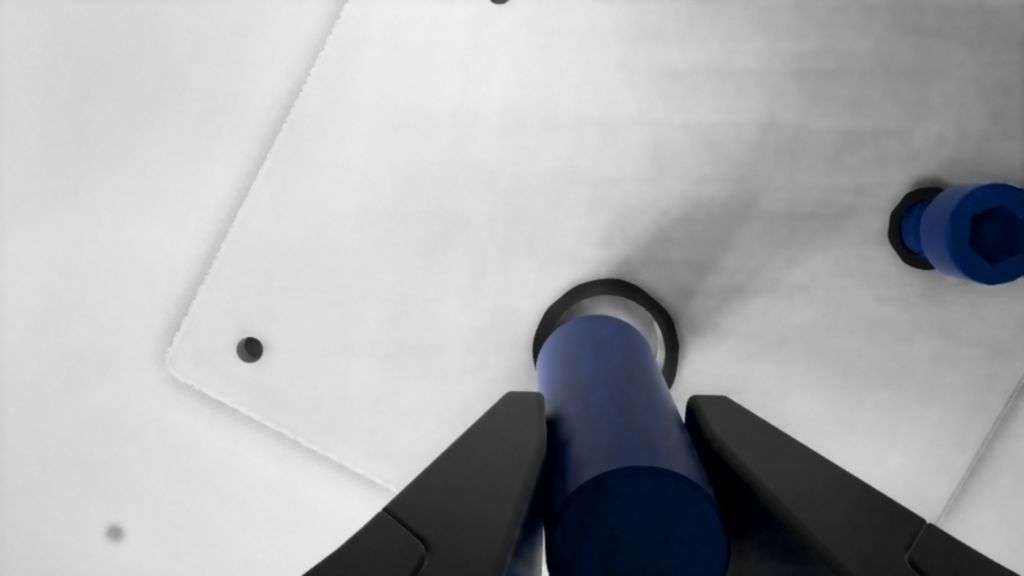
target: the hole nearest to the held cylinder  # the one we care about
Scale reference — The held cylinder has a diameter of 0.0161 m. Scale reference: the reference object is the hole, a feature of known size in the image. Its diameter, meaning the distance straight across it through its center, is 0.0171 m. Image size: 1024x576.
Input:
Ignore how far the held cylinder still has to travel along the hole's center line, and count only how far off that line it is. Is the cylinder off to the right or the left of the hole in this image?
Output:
The left
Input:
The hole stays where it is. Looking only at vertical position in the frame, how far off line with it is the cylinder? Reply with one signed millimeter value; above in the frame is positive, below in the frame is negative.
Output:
-1 mm
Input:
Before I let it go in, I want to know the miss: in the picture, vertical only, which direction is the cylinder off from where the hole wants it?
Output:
Down
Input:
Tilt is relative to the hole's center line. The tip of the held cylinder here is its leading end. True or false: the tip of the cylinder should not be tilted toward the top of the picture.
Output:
True
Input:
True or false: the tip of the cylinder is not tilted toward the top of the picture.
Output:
False
